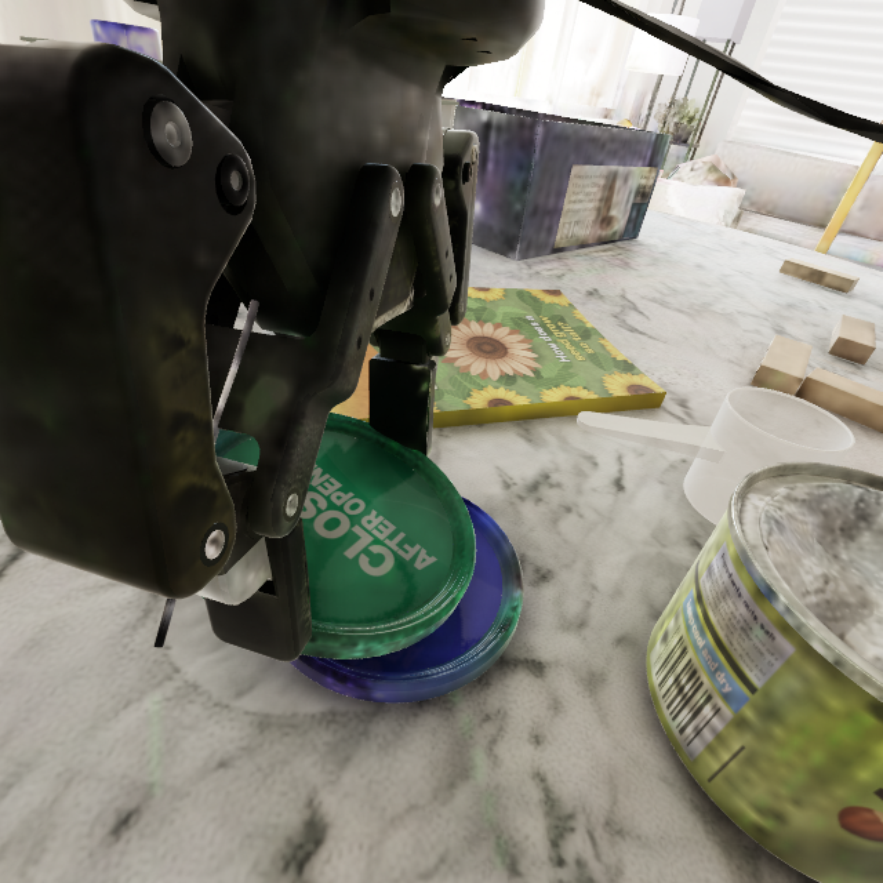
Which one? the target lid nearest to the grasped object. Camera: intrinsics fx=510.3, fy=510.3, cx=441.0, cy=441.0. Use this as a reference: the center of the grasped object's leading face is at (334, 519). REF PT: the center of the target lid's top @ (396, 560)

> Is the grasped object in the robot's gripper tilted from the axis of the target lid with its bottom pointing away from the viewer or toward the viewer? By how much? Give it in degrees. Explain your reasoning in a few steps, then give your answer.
If it were straight, the grasped object would be seen about 45° from end-on
It's seen about 44° from end-on
Its upper end leans 45 - 44 = 1° toward the viewer, so its bottom points away from the viewer
Answer: Away, 1°
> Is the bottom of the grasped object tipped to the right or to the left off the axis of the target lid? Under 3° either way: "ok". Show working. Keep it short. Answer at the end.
Bottom at (334, 519)
10 mm back along its center line: (344, 496)
If it were straight, that would be at (335, 494)
The difference has a component of 9.5 px to the right
At about 3.56 px/mm, that's 9.5 / 3.56 = 2.7 mm
Its upper end leans asin(2.7 / 10) = 16° that way, so its bottom points to the left
Answer: Left
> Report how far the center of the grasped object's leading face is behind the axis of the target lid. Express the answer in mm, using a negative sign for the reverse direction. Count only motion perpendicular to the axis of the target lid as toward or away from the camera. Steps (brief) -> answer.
Bottom at (334, 519), target lid at (396, 560)
Gap along the axis ≈ 21.2 mm
Pushed straight on, it lands at (334, 567)
Its miss has a component of 8.1 px toward the viewer
Scale that way ≈ 2.41 px/mm
Offset = 8.1 / 2.41 = 3.4 mm
Answer: -3.4
